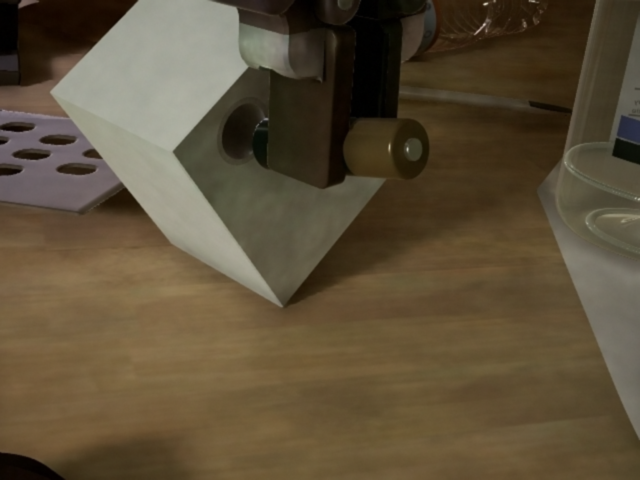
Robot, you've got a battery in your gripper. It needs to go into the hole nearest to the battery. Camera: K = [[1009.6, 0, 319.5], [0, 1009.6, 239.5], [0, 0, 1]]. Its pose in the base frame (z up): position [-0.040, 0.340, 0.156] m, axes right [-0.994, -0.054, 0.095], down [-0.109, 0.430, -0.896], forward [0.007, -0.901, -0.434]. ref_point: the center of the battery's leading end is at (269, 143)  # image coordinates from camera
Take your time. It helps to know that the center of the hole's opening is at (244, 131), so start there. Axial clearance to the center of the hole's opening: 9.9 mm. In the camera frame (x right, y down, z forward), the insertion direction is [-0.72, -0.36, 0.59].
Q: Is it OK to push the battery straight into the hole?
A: No. Tilt the battery's rear end 14 degrees down in the image and 9 degrees away from the camera, pivoting on its leading end. Then push it straight in.

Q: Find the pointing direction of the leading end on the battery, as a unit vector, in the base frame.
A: [0.71, -0.64, -0.29]

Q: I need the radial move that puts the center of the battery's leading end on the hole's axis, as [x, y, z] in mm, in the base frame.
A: [0.1, 0.1, 0.2]

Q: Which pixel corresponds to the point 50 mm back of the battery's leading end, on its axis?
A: (414, 149)

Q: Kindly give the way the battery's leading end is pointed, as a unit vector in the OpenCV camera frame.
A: [-0.70, -0.10, 0.71]

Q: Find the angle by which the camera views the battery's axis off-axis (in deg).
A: 41 degrees

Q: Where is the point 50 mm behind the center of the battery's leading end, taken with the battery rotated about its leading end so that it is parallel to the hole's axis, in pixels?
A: (416, 208)

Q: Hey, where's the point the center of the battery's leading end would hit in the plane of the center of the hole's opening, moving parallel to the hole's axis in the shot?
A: (244, 132)

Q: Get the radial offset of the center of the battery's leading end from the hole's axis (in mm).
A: 0 mm
